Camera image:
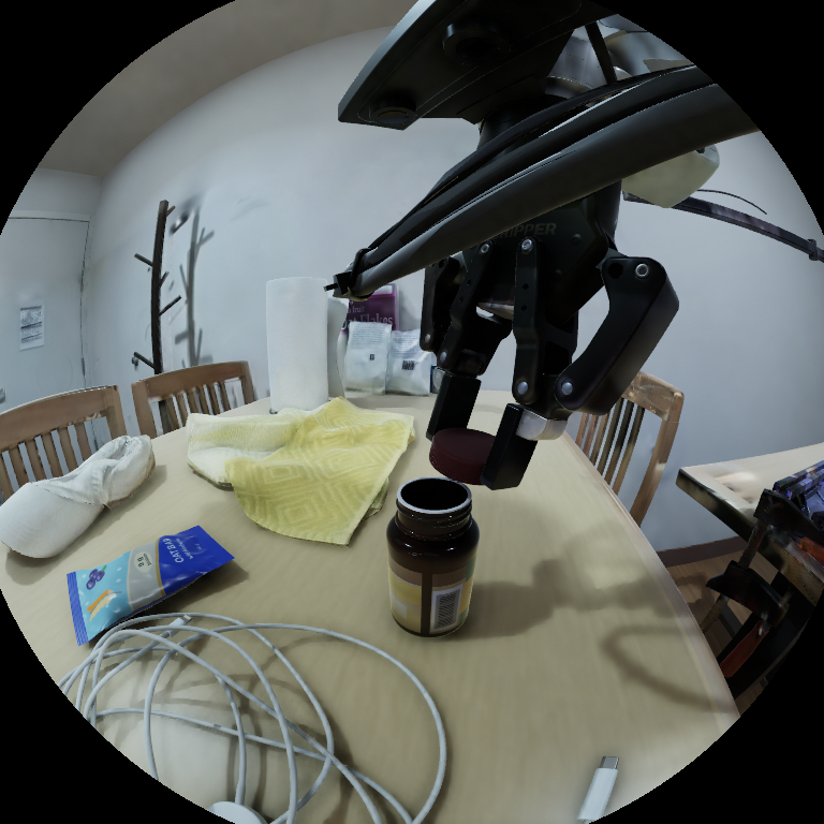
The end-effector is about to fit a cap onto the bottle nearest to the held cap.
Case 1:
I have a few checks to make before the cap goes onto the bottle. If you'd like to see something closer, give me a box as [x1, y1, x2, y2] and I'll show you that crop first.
[330, 340, 550, 560]
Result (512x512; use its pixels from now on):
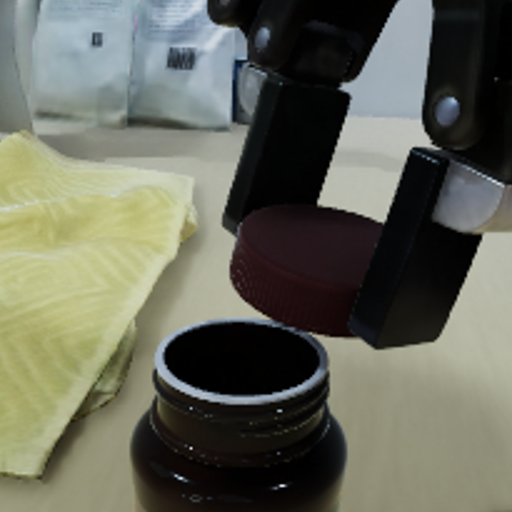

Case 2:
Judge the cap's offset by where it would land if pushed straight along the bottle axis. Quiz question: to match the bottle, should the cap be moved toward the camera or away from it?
Toward it

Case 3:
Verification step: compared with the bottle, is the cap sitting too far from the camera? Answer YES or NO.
YES

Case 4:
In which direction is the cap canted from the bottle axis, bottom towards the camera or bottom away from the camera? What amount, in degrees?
Away, 4 degrees

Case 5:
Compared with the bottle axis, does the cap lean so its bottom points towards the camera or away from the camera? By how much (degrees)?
Away, 4 degrees

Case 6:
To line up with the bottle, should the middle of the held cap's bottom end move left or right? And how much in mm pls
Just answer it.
Left, 16.2 mm

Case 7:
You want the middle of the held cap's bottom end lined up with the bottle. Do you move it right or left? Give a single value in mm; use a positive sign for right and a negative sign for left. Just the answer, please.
-16.2

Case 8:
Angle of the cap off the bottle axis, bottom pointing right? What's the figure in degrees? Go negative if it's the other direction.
-8

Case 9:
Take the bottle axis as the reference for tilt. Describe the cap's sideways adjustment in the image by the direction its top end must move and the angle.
Left, 8°
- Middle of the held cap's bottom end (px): (323, 286)
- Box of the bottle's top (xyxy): [154, 317, 329, 401]
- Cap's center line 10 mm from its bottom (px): (333, 244)
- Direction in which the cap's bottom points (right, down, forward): [-0.13, 0.93, 0.33]
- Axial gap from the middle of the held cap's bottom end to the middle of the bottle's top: 9.5 mm
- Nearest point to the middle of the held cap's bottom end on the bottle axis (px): (243, 312)
